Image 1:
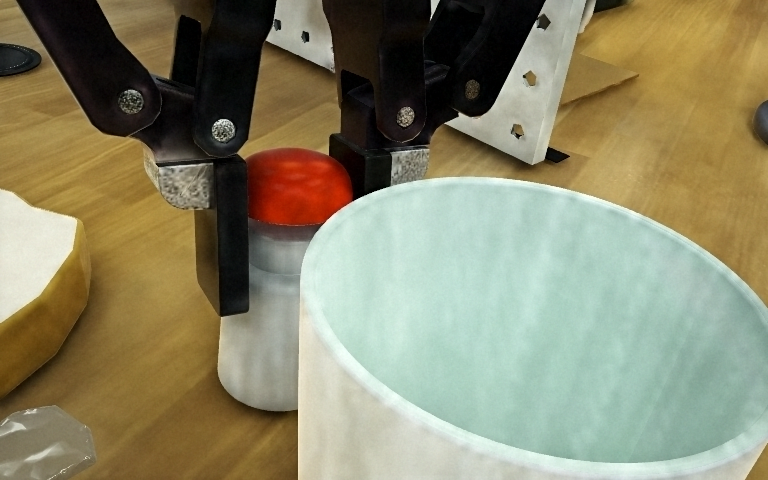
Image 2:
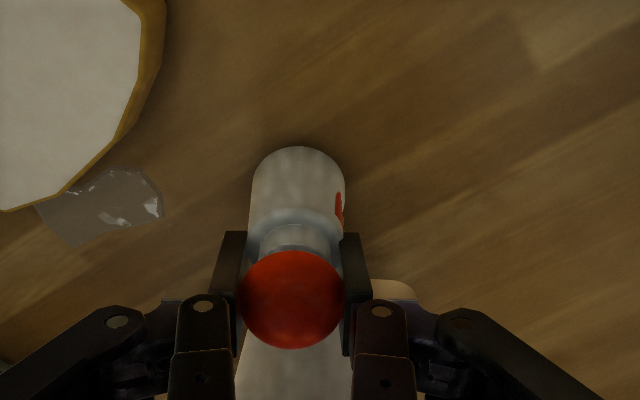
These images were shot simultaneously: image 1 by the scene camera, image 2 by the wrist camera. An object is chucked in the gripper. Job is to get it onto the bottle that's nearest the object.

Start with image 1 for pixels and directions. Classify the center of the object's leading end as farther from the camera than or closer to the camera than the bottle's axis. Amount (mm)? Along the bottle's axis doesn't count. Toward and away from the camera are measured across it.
closer, 2 mm
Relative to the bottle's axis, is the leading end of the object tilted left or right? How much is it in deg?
right, 1°
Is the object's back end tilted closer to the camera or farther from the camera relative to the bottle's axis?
farther
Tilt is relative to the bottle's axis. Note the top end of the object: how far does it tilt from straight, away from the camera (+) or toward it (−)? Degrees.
8°
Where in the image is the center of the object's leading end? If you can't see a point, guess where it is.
(291, 202)
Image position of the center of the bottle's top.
(287, 218)
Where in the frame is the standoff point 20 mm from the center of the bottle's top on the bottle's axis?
(292, 146)
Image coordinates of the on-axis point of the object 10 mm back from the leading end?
(292, 163)
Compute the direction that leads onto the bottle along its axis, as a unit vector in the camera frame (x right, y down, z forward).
[-0.12, 0.85, 0.52]
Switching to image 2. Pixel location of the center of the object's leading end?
(292, 293)
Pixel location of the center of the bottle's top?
(294, 273)
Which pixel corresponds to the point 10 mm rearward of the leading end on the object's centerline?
(291, 315)
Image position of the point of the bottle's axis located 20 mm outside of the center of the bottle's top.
(291, 323)
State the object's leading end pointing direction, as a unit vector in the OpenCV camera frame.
[-0.04, -0.42, 0.91]
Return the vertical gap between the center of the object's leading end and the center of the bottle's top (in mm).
6 mm
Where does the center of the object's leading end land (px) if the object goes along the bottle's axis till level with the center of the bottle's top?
(293, 280)
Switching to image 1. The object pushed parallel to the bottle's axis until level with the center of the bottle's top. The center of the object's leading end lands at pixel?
(290, 223)
